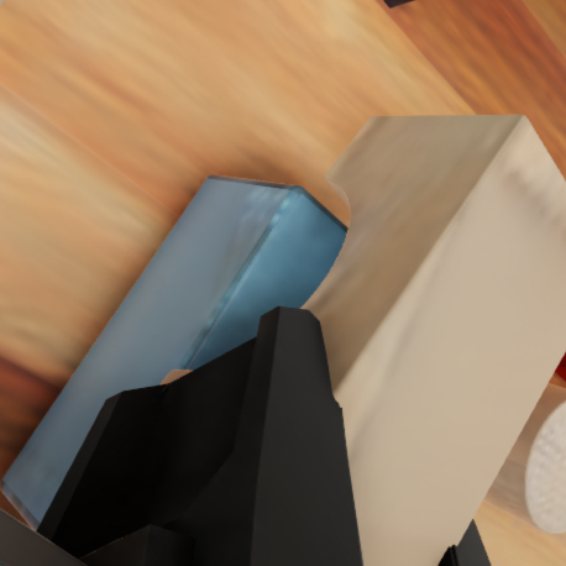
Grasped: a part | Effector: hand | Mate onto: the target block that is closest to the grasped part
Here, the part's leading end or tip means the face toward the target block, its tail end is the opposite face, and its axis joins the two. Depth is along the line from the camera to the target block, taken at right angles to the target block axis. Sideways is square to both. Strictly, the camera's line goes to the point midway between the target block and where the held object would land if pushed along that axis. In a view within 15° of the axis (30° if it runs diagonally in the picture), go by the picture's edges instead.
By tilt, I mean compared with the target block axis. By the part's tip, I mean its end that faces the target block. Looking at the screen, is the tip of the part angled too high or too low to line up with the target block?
Too low

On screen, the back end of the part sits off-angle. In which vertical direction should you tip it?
Down

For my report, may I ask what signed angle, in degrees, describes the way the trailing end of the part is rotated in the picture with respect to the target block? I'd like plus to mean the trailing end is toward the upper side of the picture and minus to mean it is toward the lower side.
+2°

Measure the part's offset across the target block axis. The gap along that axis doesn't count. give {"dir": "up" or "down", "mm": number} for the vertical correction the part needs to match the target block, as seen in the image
{"dir": "down", "mm": 11}

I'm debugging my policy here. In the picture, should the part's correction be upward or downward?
Downward

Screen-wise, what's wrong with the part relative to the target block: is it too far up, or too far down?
It's too far up on the screen.

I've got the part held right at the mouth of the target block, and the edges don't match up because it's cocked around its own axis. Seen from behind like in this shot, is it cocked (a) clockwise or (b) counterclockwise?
a

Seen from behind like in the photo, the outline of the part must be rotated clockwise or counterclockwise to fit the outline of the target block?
counterclockwise

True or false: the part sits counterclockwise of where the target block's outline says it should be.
False.
